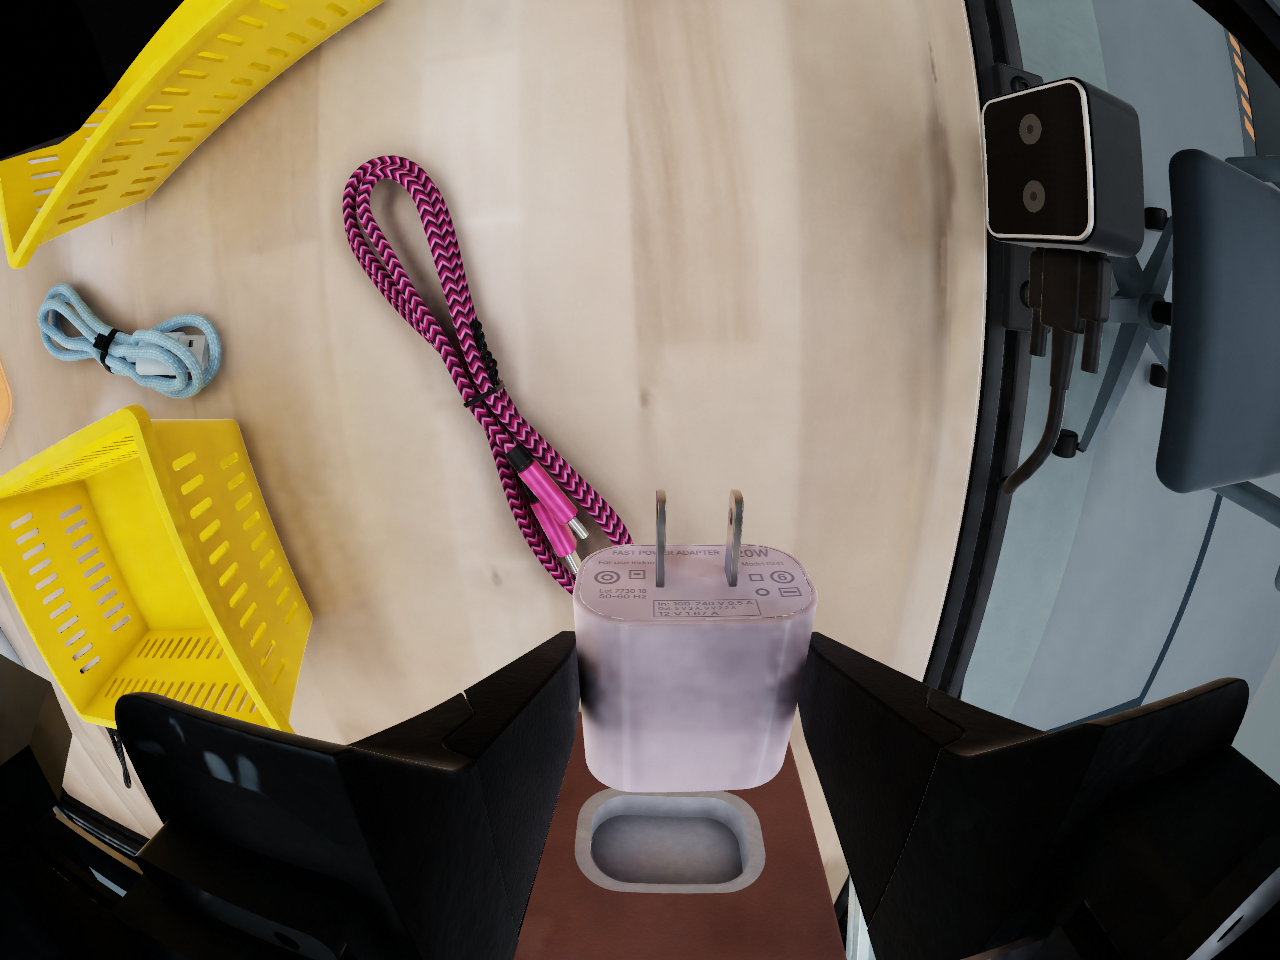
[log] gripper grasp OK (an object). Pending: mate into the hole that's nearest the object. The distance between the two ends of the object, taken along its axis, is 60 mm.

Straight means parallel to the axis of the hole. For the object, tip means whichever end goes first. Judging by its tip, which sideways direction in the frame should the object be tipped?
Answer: Left

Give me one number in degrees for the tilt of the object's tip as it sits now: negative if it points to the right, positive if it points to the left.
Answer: -5°

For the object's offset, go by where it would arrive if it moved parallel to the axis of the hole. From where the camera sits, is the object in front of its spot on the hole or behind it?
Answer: in front

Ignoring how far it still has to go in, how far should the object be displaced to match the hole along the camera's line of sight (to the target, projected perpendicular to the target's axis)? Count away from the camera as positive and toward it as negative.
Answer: +12 mm
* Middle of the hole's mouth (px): [670, 838]
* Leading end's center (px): [684, 744]
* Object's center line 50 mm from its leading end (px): [697, 543]
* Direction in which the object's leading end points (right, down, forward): [0.00, 0.94, 0.34]
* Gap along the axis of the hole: 57 mm
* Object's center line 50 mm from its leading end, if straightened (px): [720, 544]
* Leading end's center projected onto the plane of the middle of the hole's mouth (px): [657, 869]
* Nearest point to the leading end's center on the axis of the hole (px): [699, 709]
